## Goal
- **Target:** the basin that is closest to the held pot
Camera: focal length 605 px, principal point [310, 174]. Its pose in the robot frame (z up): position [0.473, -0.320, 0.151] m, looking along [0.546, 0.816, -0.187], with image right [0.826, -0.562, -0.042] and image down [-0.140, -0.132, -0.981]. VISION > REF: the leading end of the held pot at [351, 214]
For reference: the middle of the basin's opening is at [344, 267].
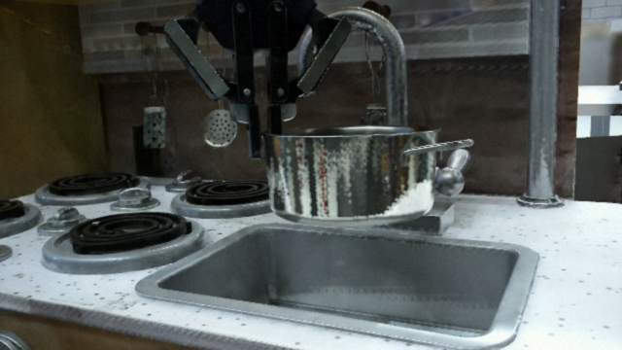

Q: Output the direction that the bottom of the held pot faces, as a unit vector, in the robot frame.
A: [-0.05, -0.05, -1.00]
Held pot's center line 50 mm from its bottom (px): [350, 146]
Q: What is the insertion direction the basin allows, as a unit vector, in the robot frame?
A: [0.00, 0.00, -1.00]
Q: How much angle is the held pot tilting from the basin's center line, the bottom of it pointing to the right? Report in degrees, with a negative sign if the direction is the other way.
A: -1
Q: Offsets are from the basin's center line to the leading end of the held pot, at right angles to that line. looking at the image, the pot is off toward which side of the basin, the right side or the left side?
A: the right side
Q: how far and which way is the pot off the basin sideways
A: 6 mm right
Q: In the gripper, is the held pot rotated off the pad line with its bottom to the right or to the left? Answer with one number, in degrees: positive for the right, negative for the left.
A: -1
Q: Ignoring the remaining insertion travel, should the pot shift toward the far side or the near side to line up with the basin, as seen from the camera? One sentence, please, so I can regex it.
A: It should shift toward the near side.
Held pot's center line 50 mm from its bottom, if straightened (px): [349, 146]
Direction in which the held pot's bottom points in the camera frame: [0.03, 0.99, 0.12]
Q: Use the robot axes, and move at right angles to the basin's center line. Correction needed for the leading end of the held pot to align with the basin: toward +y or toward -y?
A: -y
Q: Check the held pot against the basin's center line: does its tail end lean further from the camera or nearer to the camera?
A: Further
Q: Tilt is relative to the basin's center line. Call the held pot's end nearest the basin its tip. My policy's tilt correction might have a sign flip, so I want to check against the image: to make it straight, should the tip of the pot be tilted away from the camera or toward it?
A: The tip should be tilted away from the camera.
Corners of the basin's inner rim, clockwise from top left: [147, 287], [262, 226], [521, 249], [486, 339]
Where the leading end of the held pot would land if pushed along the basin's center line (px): [352, 260]
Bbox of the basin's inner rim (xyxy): [147, 226, 521, 339]
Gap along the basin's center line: 36 mm
